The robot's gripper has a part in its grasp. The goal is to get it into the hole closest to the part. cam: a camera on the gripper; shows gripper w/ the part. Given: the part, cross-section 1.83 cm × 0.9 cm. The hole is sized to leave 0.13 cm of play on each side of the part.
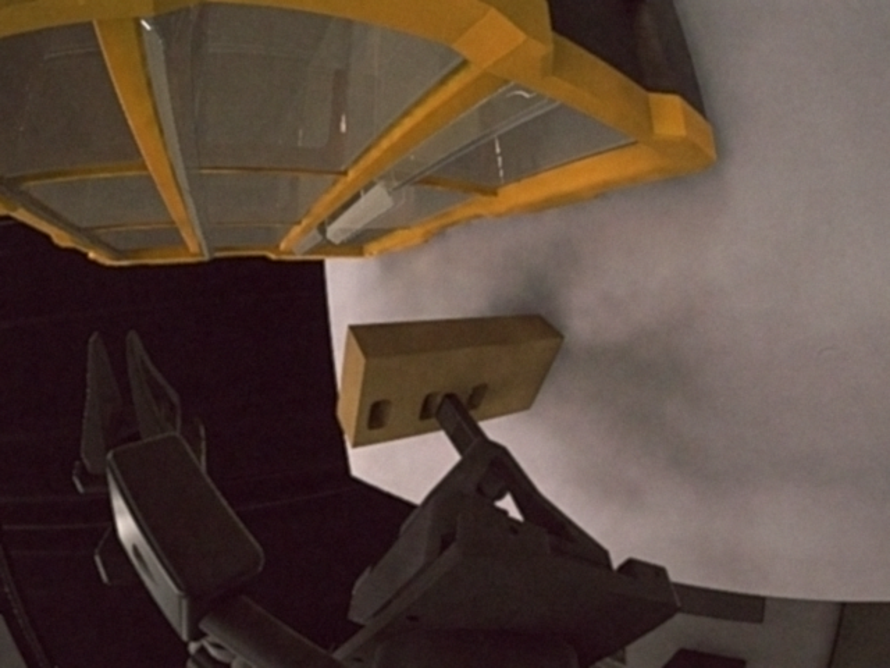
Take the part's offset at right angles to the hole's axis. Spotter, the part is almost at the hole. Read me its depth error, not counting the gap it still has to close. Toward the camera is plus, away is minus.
-5 mm

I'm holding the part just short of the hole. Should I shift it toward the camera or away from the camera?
I should shift it toward the camera.

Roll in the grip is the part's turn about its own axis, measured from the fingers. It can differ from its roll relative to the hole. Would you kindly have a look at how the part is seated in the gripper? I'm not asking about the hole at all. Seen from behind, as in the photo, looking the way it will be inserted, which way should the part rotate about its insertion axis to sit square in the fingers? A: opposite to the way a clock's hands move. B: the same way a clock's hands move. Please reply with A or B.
B

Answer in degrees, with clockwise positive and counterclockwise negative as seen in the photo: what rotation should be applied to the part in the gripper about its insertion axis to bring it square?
+10.8°

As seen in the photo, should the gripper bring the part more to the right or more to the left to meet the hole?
It should bring it more to the left.

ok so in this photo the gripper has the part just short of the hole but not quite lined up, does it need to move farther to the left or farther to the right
farther to the left
